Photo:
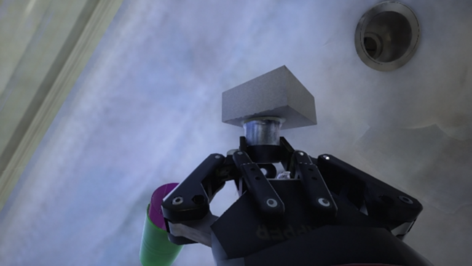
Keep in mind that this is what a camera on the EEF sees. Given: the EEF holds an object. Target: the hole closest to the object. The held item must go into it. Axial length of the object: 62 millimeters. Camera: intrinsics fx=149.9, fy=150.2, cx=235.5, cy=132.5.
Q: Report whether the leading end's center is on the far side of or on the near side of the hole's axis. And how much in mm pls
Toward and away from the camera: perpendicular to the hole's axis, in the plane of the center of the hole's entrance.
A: Unclear from this view: somewhere between 13.0 mm to the near side and 7.0 mm to the far side. I'd look again from closer, or from another side.
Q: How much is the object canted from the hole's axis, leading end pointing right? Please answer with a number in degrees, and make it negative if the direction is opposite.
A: +1
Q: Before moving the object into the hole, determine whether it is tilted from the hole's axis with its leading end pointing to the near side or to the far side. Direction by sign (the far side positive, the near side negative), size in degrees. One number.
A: +4
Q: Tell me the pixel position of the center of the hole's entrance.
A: [262, 122]
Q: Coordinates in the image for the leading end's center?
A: [262, 125]
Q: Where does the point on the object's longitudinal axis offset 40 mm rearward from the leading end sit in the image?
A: [262, 161]
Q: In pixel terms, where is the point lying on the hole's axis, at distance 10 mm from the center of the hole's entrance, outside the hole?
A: [262, 130]
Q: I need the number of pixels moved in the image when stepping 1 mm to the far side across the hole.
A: 0.2
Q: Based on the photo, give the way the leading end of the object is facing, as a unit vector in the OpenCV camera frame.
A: [0.03, -0.97, 0.24]
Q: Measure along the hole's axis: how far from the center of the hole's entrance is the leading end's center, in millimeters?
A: 5.4 mm
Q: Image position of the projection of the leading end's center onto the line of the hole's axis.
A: [262, 126]
